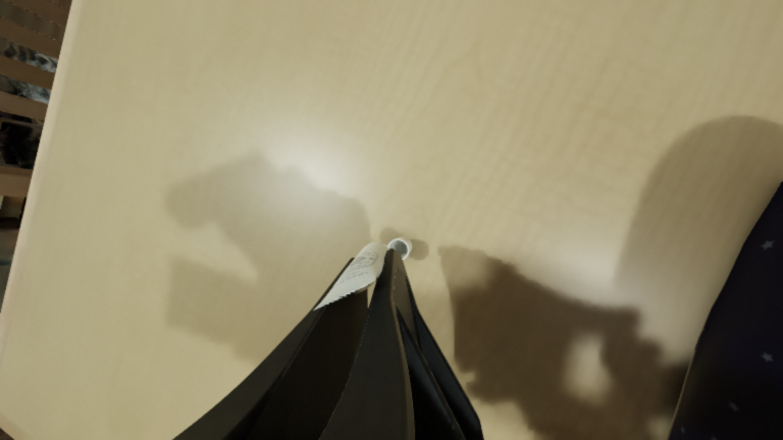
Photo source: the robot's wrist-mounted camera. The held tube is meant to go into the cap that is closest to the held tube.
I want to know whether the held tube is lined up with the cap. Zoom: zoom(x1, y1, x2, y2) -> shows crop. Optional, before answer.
zoom(310, 170, 420, 280)
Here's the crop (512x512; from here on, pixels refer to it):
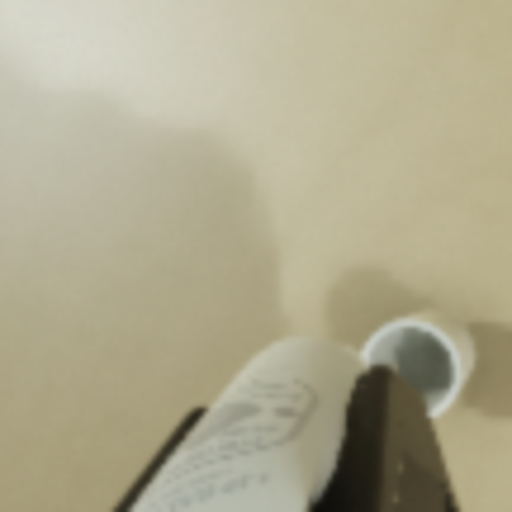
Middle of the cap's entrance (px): [410, 371]
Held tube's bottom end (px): [340, 370]
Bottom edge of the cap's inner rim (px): [410, 415]
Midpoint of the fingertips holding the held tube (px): [298, 402]
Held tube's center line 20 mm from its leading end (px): [300, 416]
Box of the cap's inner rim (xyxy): [366, 327, 453, 415]
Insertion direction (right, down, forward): [0.21, -0.04, 0.98]
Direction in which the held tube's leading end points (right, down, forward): [0.19, -0.14, 0.97]
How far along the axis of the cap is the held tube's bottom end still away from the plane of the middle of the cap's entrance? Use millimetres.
Can't tell exactly from nearly end-on: roughly 16 to 36 mm. A look from the side would help.
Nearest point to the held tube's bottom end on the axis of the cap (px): [362, 410]
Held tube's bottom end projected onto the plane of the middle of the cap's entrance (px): [391, 338]
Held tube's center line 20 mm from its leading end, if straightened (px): [295, 398]
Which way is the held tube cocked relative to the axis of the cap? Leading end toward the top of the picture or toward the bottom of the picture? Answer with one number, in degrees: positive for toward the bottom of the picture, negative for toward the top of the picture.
-6
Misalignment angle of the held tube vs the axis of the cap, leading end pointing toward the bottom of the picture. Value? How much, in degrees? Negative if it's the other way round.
-6
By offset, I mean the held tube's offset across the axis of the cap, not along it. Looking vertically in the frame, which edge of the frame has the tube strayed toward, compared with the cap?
The top edge
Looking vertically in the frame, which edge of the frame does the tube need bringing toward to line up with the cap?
The bottom edge
